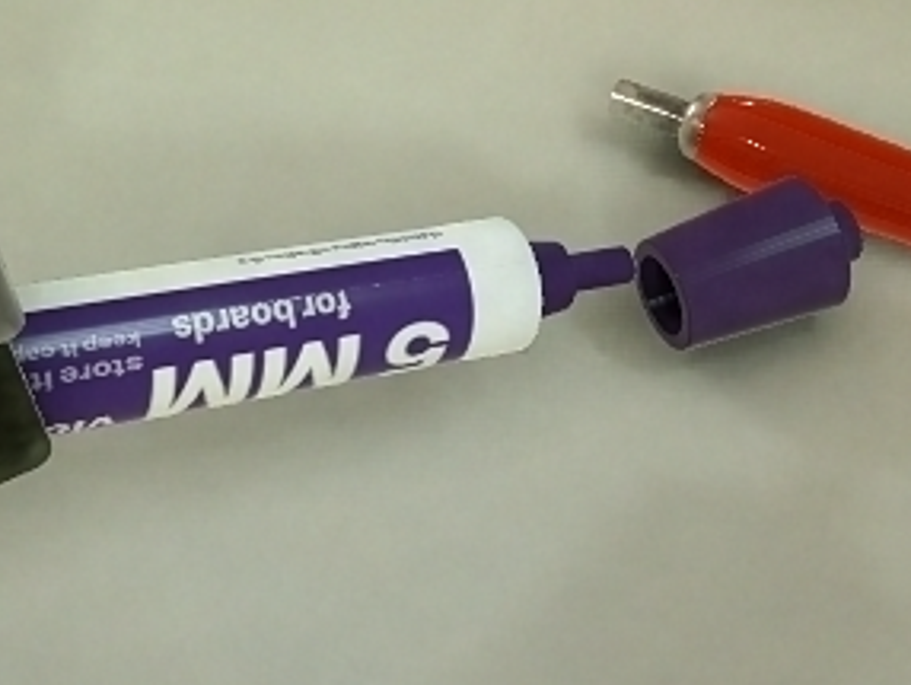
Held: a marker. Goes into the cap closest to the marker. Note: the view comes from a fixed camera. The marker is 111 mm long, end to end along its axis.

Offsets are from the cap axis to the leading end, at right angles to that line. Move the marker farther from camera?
Yes
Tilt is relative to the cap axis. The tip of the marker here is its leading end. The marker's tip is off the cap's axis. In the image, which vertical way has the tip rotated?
Down
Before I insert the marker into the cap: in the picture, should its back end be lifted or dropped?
Dropped
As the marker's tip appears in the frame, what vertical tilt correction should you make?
Tip tilted up
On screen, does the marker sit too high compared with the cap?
Yes
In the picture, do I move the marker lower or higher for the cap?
Move it lower in the picture.
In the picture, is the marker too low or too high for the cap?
It's too high in the picture.
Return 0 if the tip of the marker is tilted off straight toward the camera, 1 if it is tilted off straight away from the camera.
1
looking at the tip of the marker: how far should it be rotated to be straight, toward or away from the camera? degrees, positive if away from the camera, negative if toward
-11°
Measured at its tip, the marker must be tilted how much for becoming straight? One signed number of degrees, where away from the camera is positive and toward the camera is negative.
-11°
